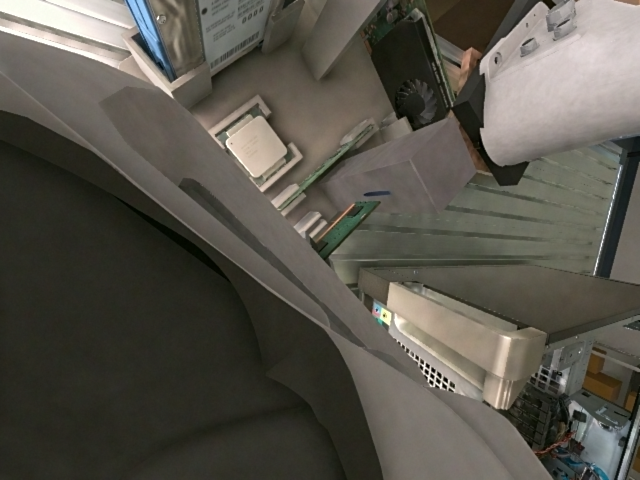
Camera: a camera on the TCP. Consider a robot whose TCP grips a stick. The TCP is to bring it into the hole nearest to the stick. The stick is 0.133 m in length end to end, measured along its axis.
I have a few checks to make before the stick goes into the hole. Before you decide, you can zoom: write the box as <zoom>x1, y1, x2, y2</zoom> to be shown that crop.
<zoom>310, 170, 420, 280</zoom>
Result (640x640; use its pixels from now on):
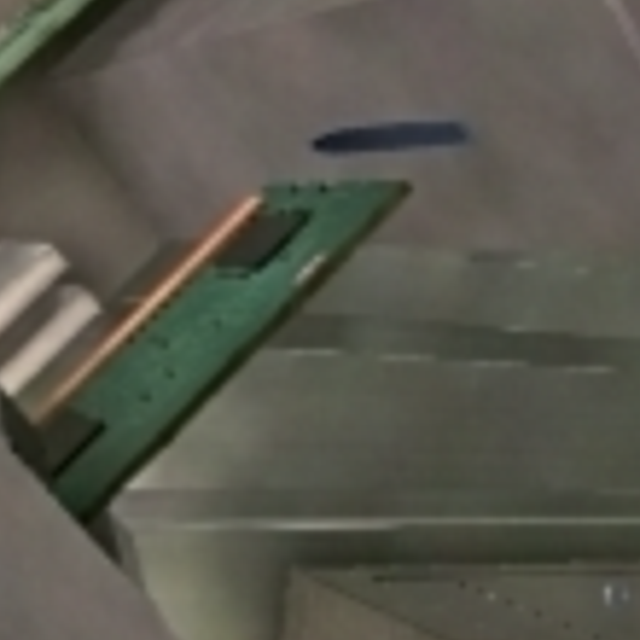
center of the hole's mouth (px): (380, 138)
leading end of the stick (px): (333, 185)
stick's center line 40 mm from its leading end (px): (114, 408)
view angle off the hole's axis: 60°
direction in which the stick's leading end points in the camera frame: [0.69, -0.70, 0.18]
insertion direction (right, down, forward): [0.69, -0.69, 0.20]
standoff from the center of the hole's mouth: 13.5 mm
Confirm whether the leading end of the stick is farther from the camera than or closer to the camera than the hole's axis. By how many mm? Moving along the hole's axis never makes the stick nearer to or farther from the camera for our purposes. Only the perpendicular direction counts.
closer, 7.7 mm
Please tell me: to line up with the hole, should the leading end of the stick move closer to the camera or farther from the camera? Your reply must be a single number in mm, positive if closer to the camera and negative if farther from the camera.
-7.7
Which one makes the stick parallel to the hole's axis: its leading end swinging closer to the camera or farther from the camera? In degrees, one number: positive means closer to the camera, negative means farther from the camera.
-1
